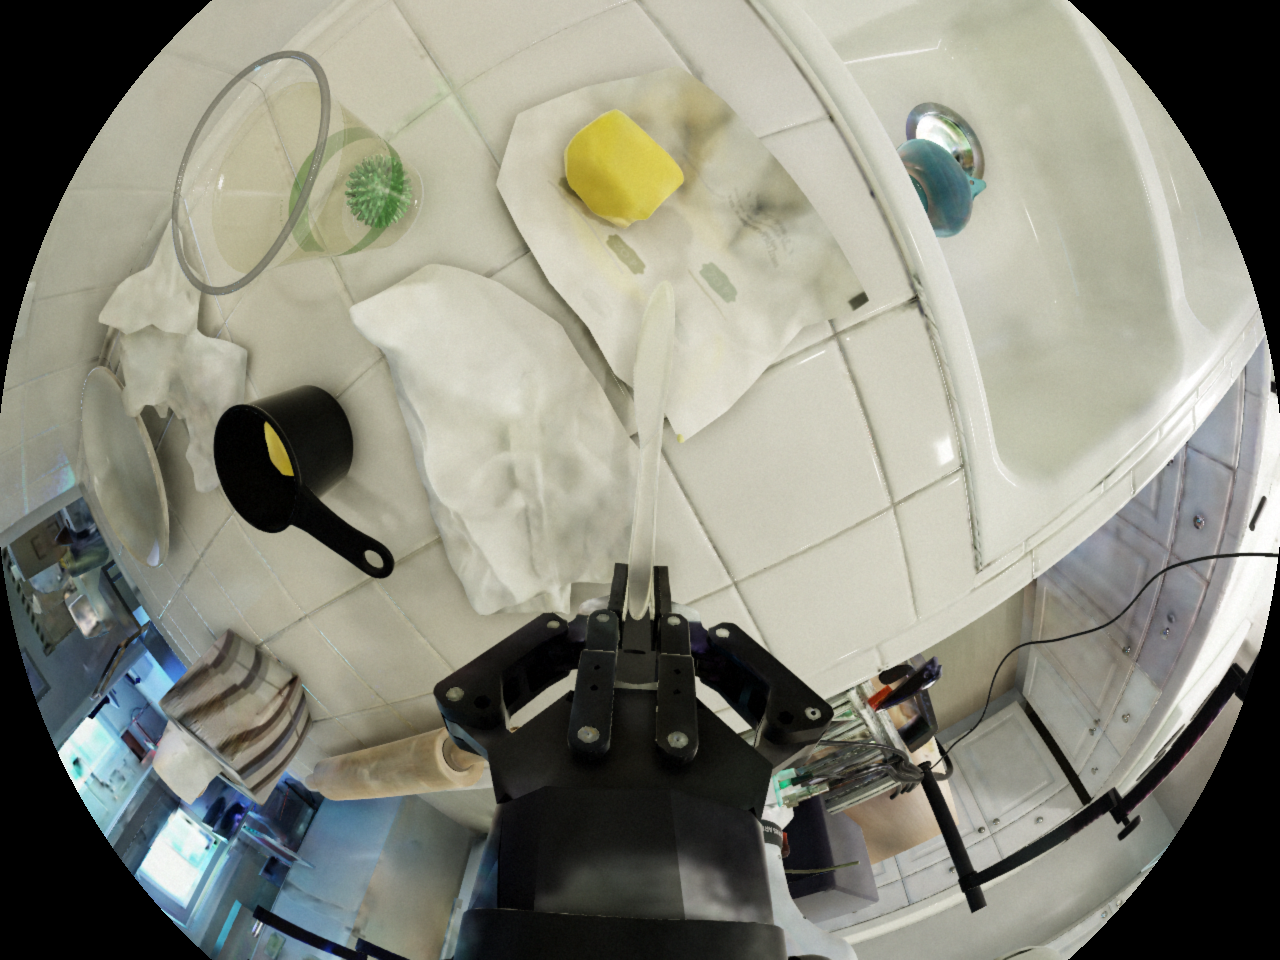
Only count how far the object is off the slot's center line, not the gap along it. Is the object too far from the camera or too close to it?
Too far from the camera, by 4 mm.
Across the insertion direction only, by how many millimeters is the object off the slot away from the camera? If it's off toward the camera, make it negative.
+4 mm
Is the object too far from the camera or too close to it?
Too far from the camera, by 4 mm.
